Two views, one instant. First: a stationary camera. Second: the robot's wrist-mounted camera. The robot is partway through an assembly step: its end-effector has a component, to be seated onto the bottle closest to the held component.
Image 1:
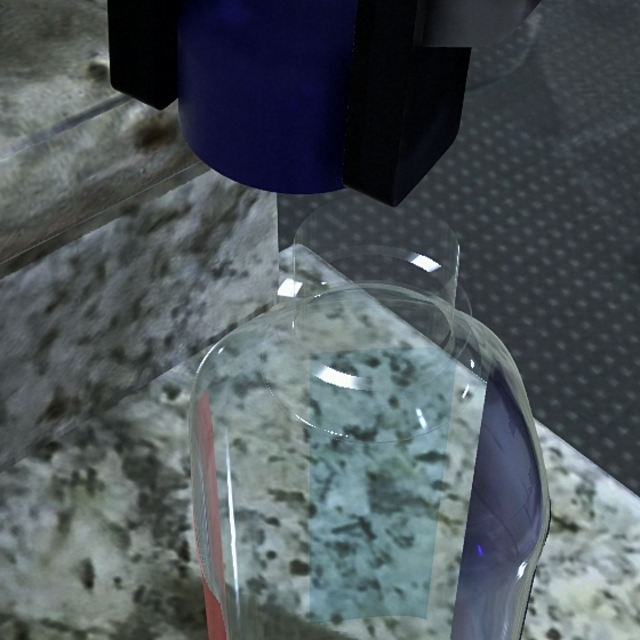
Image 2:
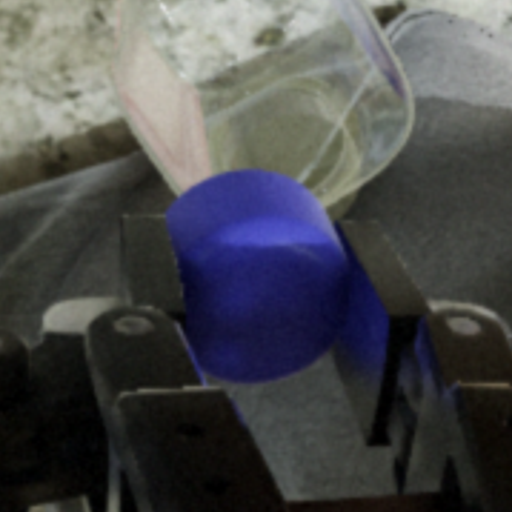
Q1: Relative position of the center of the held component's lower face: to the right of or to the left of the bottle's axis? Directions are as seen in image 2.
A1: left
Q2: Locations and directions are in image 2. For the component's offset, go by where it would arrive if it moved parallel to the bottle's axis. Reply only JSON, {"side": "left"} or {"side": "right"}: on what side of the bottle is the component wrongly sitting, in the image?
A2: {"side": "left"}
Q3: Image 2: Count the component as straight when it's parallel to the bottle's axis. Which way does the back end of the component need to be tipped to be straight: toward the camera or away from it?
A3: The back end needs to be tipped toward the camera.
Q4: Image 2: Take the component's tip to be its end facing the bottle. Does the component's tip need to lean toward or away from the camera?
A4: It needs to lean away from the camera.
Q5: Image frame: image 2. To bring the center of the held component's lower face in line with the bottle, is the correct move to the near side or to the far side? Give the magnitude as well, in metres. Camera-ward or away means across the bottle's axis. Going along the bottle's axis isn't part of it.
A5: near side, 0.0007 m
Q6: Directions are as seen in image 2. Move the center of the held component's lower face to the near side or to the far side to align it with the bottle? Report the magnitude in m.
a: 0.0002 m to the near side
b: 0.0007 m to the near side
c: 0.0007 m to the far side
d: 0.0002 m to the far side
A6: b
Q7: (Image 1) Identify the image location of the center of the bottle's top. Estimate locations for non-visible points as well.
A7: x=377, y=248
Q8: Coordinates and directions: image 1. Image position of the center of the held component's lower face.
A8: x=293, y=119
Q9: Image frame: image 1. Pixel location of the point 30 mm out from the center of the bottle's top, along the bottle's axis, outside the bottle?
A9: x=383, y=86
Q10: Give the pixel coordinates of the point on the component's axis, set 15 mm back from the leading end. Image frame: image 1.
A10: x=297, y=31
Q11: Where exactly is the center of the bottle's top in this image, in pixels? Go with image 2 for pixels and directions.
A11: x=295, y=177
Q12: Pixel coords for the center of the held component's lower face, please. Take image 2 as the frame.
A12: x=242, y=252
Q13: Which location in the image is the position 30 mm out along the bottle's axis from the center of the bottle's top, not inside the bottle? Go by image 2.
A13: x=319, y=250
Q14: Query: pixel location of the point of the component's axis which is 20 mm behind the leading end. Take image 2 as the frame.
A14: x=262, y=315
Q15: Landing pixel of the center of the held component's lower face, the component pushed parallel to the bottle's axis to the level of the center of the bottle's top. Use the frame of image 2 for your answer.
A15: x=232, y=197
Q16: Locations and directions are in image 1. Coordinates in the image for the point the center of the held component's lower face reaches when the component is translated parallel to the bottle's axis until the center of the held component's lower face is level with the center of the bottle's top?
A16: x=295, y=239
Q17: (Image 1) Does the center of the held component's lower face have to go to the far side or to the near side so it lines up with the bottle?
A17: near side
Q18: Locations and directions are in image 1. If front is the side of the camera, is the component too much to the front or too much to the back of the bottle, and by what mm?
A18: Too much to the back, 1.5 mm.
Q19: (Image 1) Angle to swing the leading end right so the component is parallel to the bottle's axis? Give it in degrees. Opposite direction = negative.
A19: 3
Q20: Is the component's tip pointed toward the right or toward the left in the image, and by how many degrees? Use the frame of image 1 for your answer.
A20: Toward the left, 3°
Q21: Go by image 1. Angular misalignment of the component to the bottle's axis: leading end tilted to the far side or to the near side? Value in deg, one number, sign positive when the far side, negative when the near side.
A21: 3
